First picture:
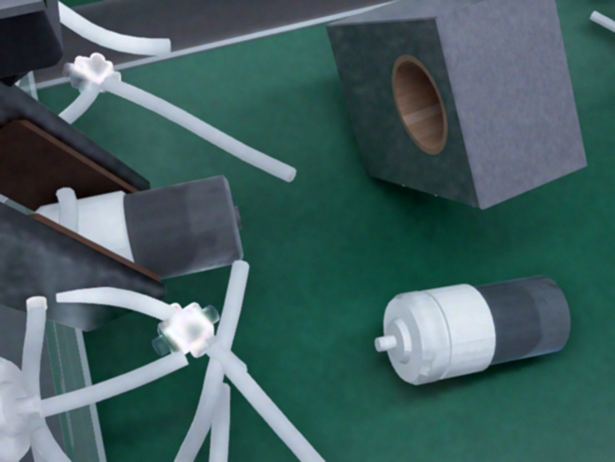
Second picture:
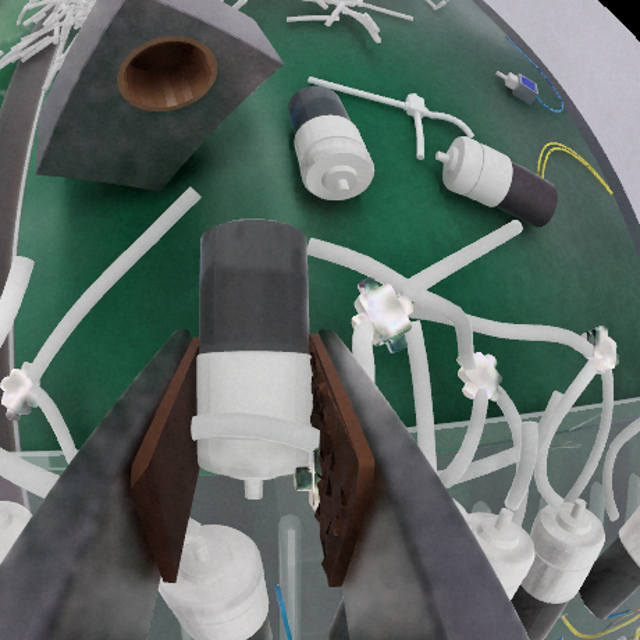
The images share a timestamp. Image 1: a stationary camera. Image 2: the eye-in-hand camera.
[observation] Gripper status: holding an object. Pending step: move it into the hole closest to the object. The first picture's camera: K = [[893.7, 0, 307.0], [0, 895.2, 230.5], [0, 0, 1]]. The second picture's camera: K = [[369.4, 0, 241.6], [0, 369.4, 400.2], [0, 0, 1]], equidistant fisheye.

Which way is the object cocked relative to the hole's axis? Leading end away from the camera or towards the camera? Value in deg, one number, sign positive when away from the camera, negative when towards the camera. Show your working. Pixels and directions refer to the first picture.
If it were straight, the object would be seen about 77° from end-on
It's seen about 90° from end-on
Its back end leans 90 - 77 = 13° away from the camera, so its leading end points towards the camera
So: -13

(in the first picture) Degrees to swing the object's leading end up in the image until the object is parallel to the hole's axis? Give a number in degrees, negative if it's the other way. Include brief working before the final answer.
Leading end at [239, 217]
30 mm back along its center line: [130, 239]
If it were straight, that would be at [135, 257]
The difference has a component of 18.1 px up in the image
At about 3.77 px/mm, that's 18.1 / 3.77 = 4.8 mm
Its back end leans asin(4.8 / 30) = 9° that way, so its leading end points down in the image
So: 9
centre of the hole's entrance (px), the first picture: [418, 105]
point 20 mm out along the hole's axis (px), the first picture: [358, 127]
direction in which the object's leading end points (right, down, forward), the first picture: [0.98, -0.20, 0.07]
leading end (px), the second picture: [253, 232]
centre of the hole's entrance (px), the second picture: [167, 76]
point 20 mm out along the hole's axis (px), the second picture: [178, 112]
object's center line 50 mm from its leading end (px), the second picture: [253, 450]
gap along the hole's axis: 61.2 mm
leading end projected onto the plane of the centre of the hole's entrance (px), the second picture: [202, 82]
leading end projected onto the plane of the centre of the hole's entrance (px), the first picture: [431, 142]
